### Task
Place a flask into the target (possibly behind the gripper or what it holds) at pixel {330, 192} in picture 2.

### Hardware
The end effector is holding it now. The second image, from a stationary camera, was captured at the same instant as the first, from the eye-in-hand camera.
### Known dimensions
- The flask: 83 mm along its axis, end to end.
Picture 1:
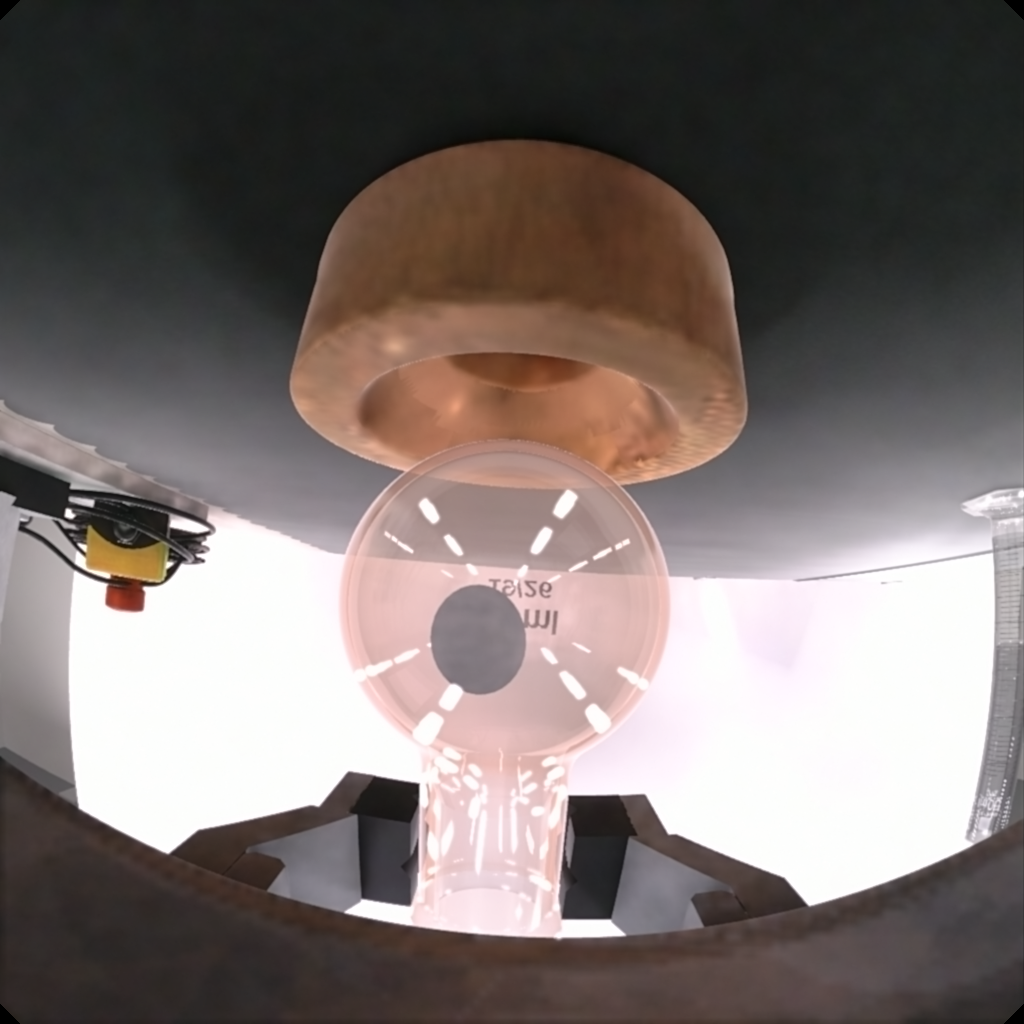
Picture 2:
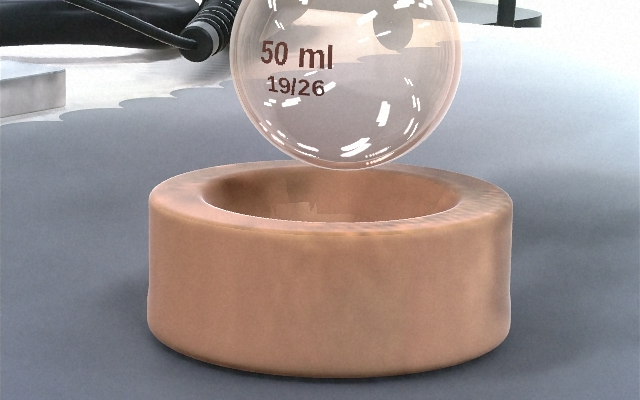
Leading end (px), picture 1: [513, 447]
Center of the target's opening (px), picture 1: [516, 434]
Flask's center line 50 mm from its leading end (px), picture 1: [495, 758]
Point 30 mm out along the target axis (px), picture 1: [505, 607]
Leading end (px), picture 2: [345, 167]
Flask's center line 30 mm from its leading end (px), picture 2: [346, 32]
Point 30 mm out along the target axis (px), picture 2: [333, 55]
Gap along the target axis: 4.5 mm
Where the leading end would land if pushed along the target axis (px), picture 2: [344, 187]
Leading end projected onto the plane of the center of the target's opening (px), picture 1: [515, 421]
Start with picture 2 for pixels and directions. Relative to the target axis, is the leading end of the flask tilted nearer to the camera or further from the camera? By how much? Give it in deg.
Further, 2°
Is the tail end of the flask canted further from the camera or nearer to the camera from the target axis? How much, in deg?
Nearer, 2°
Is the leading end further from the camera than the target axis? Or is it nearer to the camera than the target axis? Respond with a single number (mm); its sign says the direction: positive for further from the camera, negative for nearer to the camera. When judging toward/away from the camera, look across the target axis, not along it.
5.5
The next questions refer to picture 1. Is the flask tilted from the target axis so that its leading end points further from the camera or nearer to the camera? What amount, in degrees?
Nearer, 2°
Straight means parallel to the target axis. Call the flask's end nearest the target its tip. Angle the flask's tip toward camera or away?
away
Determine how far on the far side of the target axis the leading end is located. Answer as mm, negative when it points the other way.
-6.2
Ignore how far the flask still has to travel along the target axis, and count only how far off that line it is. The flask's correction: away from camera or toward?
Away from the camera.
